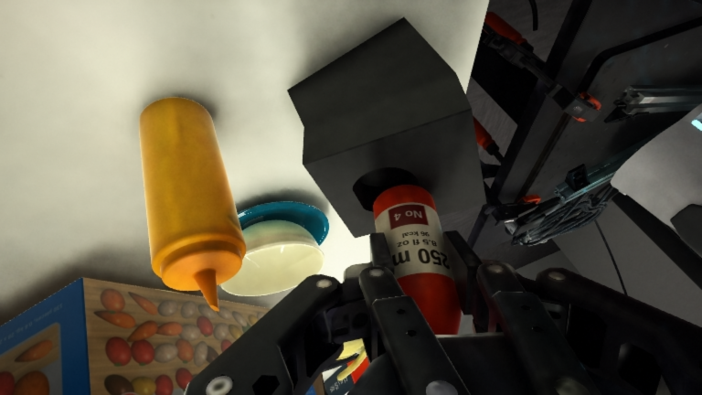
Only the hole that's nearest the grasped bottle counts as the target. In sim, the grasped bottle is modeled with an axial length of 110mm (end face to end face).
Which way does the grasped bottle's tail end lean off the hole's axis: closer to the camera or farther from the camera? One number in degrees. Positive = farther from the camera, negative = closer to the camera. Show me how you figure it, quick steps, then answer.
If it were straight, the grasped bottle would be seen about 52° from end-on
It's seen about 48° from end-on
Its tail end leans 52 - 48 = 4° closer to the camera, so its leading end points farther from the camera
Answer: -4
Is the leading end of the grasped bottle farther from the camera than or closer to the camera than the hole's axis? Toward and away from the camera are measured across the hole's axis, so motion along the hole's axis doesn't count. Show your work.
Leading end at (402, 203), hole at (385, 191)
Gap along the axis ≈ 3.1 mm
Pushed straight in, it lands at (401, 198)
Its miss has a component of 9.8 px farther from the camera
Scale that way ≈ 1.19 px/mm
Offset = 9.8 / 1.19 = 8.2 mm
Answer: Farther
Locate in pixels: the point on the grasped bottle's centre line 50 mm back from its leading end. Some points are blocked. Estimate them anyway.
(418, 286)
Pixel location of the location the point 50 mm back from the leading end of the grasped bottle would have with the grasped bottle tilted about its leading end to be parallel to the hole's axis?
(418, 289)
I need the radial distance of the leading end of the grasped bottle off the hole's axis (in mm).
11.3 mm
